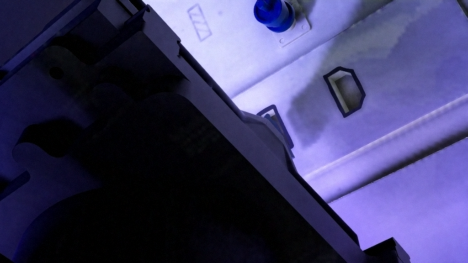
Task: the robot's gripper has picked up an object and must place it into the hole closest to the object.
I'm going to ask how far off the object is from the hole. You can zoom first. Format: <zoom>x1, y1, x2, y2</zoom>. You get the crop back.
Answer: <zoom>220, 70, 360, 210</zoom>
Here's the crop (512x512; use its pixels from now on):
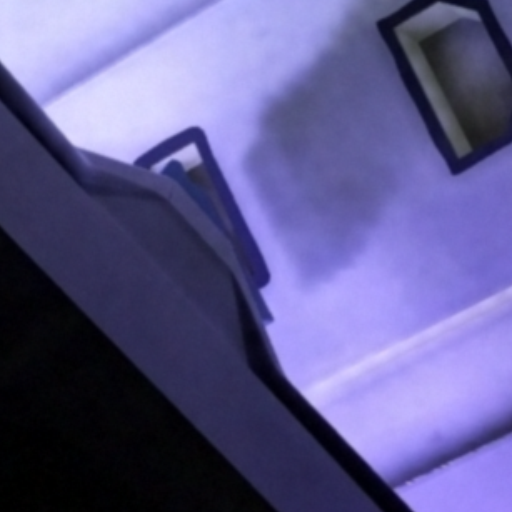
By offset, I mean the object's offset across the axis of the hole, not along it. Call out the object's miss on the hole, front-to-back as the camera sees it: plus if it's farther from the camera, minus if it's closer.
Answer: -8.9 mm
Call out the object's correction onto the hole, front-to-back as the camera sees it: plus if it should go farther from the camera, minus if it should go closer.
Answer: +8.9 mm
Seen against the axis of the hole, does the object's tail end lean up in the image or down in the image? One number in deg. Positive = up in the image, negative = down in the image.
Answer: 0.0
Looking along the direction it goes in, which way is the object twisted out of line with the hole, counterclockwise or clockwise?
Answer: It's twisted 2.8° counterclockwise out of line.
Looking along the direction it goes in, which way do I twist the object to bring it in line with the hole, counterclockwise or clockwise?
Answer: Twist it 2.8° clockwise.
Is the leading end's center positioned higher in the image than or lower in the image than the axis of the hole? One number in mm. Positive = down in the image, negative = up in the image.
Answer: 5.1
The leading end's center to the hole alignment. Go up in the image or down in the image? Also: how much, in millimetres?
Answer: 5.1 mm up
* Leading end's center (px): (216, 266)
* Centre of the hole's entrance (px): (199, 220)
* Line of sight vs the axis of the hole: 23.6°
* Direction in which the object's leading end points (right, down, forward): [0.45, 0.08, 0.89]
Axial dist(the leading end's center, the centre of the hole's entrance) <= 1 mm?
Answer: No
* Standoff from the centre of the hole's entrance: 13.0 mm
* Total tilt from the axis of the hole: 0.7°
